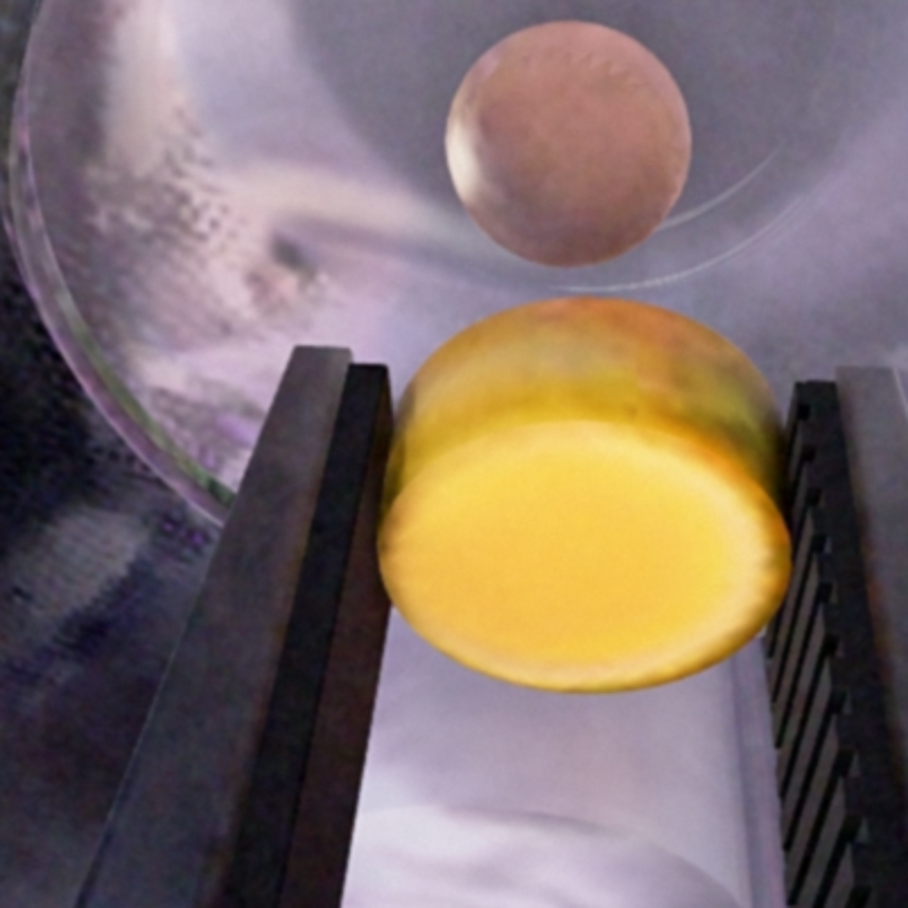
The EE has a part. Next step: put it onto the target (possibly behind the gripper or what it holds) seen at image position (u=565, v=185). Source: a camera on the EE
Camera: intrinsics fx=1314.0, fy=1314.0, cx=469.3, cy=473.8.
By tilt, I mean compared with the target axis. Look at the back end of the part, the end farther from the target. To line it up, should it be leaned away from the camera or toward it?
Toward it
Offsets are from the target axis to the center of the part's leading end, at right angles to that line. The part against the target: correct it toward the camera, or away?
toward the camera
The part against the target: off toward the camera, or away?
away
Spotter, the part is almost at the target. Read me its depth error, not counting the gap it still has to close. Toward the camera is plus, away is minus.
-7.3 mm
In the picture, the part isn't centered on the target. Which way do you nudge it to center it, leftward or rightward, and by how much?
Leftward, 4.0 mm
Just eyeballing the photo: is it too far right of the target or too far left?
It's too far right.
